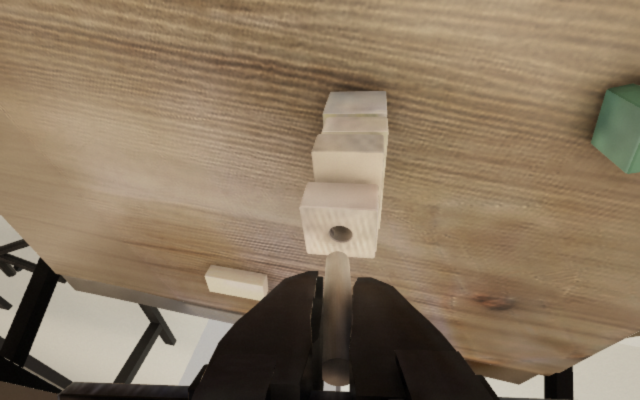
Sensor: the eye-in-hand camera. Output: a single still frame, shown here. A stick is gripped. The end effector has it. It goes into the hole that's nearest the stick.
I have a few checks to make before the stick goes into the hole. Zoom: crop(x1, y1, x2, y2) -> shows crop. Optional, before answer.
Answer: crop(230, 190, 410, 370)
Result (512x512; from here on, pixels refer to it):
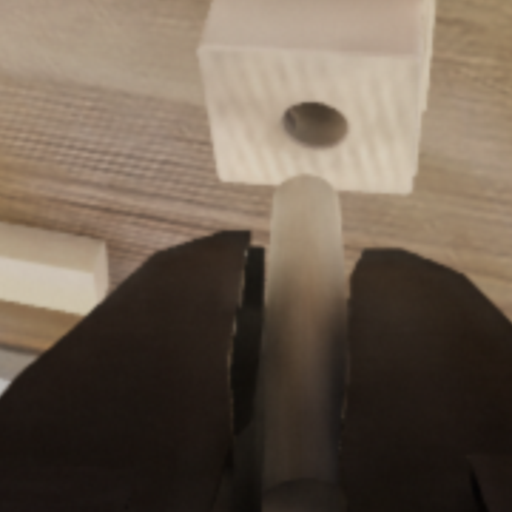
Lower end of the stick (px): (305, 201)
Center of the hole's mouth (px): (314, 127)
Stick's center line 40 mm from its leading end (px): (307, 442)
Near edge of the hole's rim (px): (317, 104)
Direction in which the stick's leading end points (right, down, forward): [0.06, -0.35, 0.94]
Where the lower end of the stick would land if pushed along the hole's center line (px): (313, 148)
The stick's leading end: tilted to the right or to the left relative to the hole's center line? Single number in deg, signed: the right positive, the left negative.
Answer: -4
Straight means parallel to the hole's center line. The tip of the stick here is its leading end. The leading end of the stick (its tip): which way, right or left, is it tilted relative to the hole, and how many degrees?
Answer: Left, 4°
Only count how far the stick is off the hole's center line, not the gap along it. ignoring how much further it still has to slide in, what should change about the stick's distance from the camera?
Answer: make it closer
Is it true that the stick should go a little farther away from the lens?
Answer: No
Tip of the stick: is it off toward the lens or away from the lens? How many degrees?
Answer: Away from the lens, 21°
